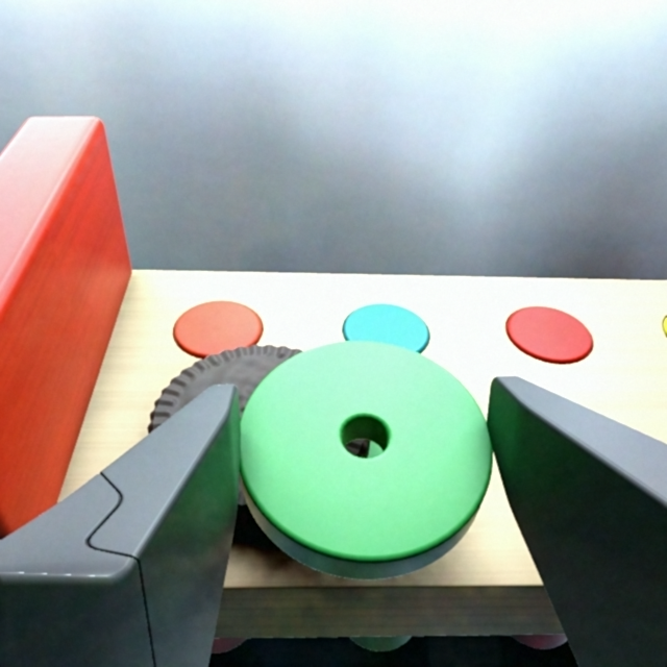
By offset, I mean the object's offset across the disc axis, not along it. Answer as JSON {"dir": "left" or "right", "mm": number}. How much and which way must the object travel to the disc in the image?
{"dir": "left", "mm": 19.4}

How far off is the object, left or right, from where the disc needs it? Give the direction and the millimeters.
19.4 mm right

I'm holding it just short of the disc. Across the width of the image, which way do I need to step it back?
To the left.

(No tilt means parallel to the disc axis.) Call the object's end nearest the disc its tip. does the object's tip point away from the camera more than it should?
yes

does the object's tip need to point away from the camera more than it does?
no

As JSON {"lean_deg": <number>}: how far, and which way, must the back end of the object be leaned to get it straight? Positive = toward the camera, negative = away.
{"lean_deg": -7.3}

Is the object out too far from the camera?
No
